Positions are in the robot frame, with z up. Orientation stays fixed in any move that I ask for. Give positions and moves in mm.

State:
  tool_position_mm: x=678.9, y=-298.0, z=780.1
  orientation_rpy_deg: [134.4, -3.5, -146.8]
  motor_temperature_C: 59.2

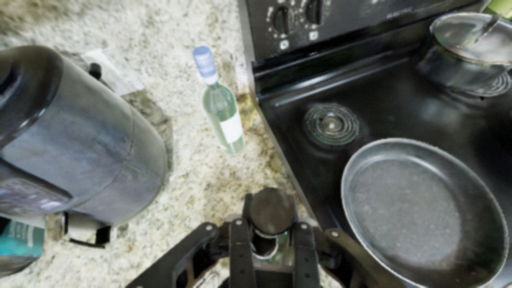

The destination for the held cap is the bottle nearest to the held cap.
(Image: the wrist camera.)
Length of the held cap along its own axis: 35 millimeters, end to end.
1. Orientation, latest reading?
[134.4, -3.5, -146.8]
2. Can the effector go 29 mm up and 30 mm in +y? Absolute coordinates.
x=678.9, y=-268.0, z=809.1
